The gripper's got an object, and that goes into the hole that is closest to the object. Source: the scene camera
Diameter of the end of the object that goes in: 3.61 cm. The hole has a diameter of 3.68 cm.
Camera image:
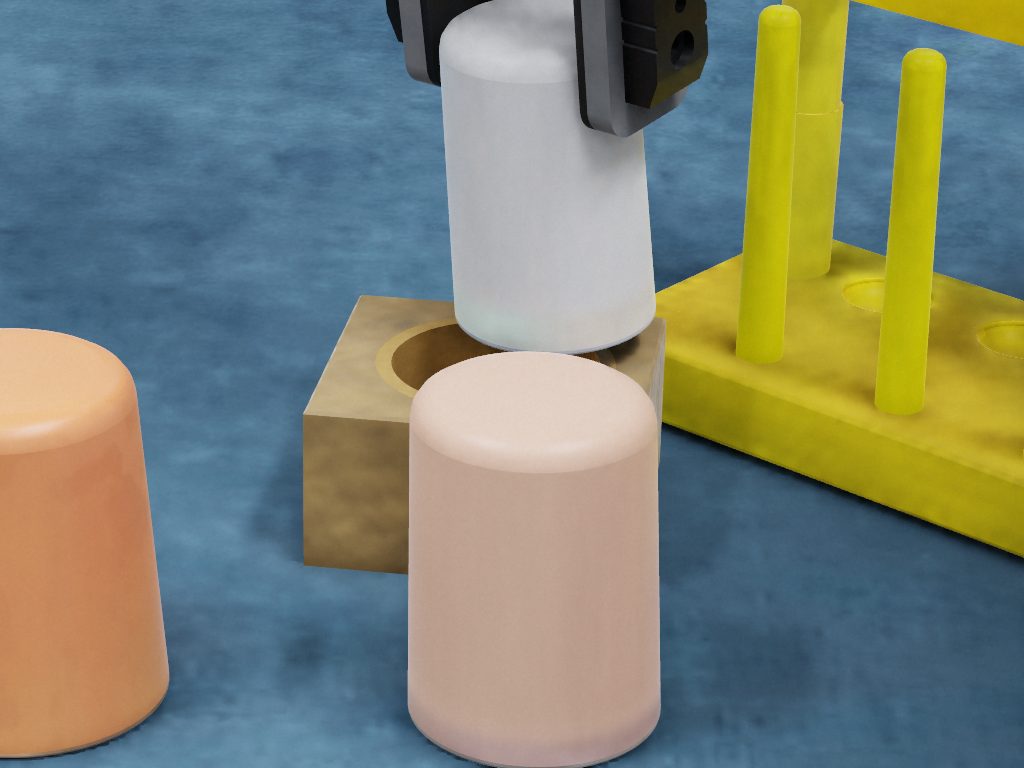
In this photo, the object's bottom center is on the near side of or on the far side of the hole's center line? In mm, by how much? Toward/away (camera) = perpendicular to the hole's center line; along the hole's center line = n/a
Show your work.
Bottom at (555, 311), hole at (495, 362)
Gap along the axis ≈ 5.5 mm
Pushed straight in, it lands at (554, 339)
Its miss has a component of 24.7 px to the far side
Scale that way ≈ 2.26 px/mm
Offset = 24.7 / 2.26 = 10.9 mm
=> Far side, 10.9 mm
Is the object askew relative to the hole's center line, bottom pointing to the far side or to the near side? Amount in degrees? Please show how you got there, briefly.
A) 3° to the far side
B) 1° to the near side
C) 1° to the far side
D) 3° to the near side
Bottom at (555, 311)
50 mm back along its center line: (547, 49)
If it were straight, that would be at (563, 44)
The difference has a component of 4.8 px to the near side
At about 1.82 px/mm, that's 4.8 / 1.82 = 2.6 mm
Its top leans asin(2.6 / 50) = 3° that way, so its bottom points to the far side
=> A
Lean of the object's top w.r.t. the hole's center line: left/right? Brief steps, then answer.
Bottom at (555, 311)
50 mm back along its center line: (547, 49)
If it were straight, that would be at (563, 44)
The difference has a component of 16.0 px left
At about 5.82 px/mm, that's 16.0 / 5.82 = 2.7 mm
Its top leans asin(2.7 / 50) = 3° that way, so its bottom points right
=> Left
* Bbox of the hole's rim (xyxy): [392, 321, 600, 405]
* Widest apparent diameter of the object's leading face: 201 px
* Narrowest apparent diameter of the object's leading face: 88 px
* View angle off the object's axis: 64°
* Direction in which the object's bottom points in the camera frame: [0.03, 0.89, 0.46]
